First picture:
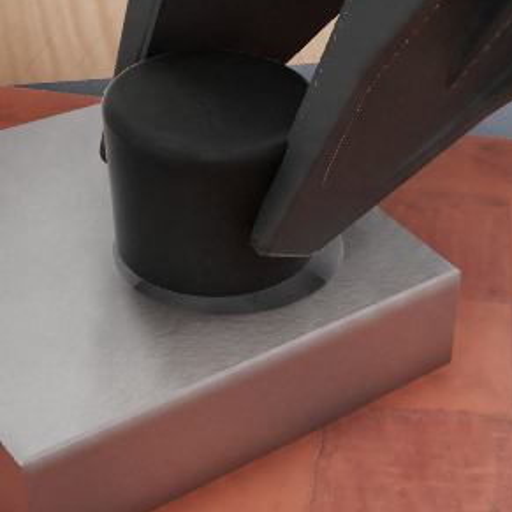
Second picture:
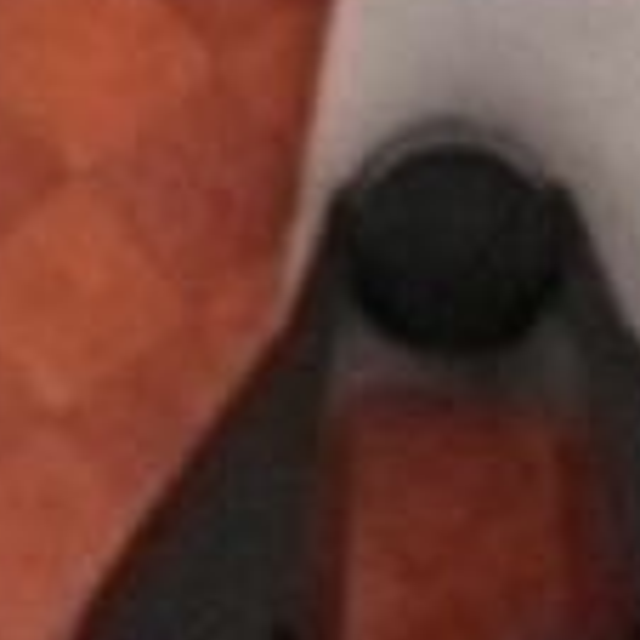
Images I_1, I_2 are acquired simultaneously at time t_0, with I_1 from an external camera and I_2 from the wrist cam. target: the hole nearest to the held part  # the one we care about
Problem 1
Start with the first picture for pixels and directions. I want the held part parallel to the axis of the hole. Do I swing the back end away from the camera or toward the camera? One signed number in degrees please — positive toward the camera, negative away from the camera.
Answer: 0
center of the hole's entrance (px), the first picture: (230, 245)
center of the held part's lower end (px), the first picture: (218, 238)
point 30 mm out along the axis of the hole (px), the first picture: (225, 65)
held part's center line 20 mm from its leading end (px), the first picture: (214, 121)
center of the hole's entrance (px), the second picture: (450, 230)
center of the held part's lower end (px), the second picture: (452, 220)
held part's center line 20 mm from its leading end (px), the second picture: (452, 250)
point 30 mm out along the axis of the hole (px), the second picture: (451, 279)
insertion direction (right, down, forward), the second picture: [0.00, -0.04, 1.00]
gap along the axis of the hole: 2 mm
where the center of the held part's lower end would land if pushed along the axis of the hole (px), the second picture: (452, 217)
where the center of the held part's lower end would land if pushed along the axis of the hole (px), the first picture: (219, 249)
